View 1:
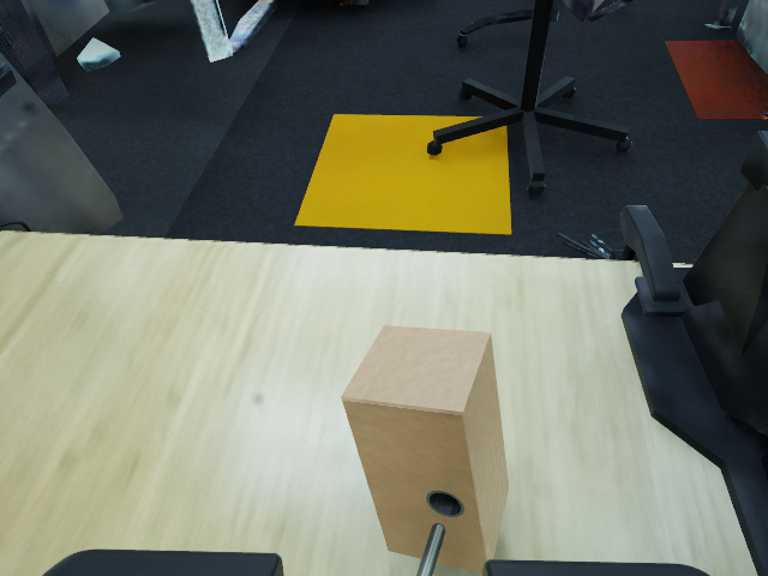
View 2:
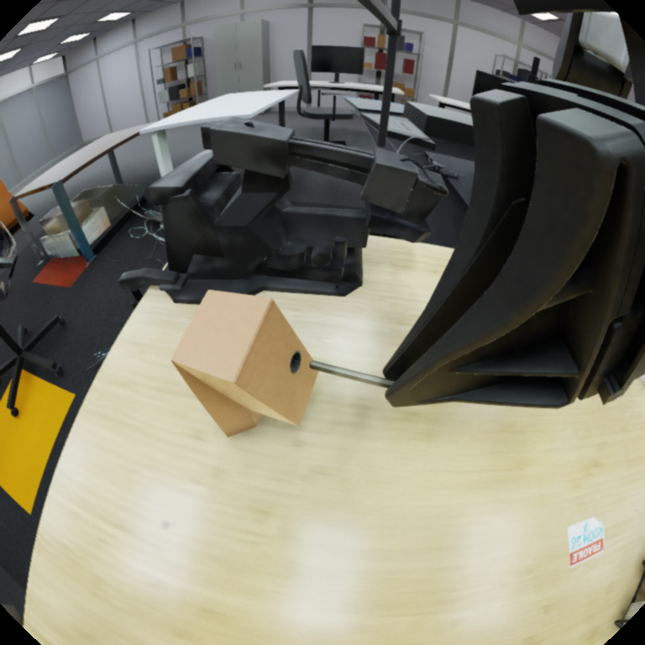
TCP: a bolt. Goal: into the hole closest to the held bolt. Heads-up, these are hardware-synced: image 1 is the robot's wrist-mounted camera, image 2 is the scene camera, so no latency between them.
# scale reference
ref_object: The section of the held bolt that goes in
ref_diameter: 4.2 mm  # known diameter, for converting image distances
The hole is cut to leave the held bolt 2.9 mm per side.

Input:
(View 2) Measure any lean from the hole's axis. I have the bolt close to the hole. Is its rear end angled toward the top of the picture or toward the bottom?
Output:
Bottom

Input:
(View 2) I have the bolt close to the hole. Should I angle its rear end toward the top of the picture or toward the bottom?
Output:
Top

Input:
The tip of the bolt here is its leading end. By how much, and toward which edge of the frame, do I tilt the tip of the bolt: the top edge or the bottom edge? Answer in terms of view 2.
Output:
2.0° toward the bottom edge

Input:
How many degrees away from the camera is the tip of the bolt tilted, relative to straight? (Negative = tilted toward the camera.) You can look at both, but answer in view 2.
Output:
-3.7°

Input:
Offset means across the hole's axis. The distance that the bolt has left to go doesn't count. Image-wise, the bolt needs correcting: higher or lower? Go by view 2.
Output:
Lower
